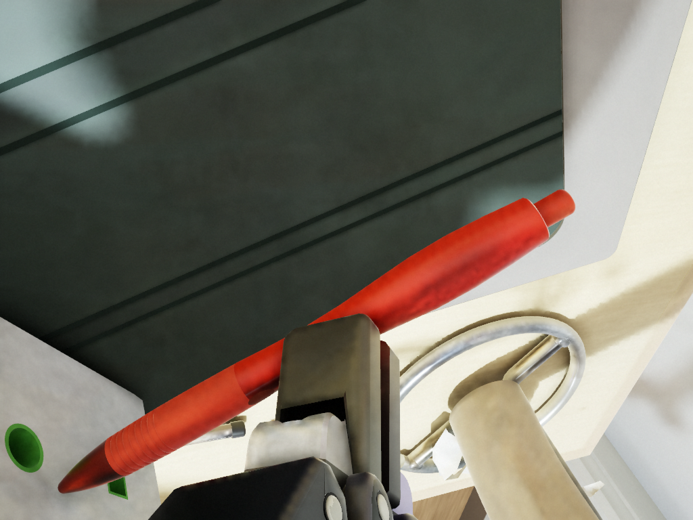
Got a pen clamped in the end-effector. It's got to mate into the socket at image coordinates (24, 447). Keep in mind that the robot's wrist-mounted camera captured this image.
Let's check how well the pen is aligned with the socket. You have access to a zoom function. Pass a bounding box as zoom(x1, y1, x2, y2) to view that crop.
zoom(0, 250, 270, 520)
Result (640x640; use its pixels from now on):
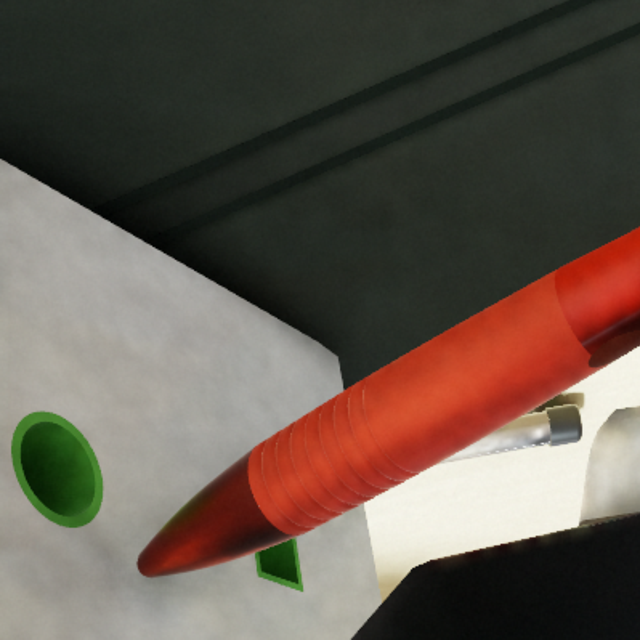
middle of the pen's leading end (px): (145, 566)
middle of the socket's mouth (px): (58, 468)
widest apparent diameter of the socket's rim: 101 px
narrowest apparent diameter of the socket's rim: 66 px
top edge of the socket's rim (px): (36, 423)
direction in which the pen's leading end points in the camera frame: [-0.86, 0.50, 0.10]
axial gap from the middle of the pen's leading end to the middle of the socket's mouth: 2.9 mm
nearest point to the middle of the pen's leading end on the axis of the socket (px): (81, 456)
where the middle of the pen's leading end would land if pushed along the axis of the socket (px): (122, 578)
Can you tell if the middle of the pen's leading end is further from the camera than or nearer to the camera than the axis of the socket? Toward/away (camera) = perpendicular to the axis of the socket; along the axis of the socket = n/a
further
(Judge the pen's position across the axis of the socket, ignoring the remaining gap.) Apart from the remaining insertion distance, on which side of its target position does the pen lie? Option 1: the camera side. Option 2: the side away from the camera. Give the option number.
2
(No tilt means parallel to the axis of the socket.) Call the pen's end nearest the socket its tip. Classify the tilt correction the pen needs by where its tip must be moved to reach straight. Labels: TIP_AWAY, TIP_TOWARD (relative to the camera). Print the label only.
TIP_TOWARD
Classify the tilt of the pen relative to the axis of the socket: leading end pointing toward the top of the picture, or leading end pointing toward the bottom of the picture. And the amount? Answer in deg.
down, 1°
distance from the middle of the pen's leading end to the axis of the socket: 13.6 mm
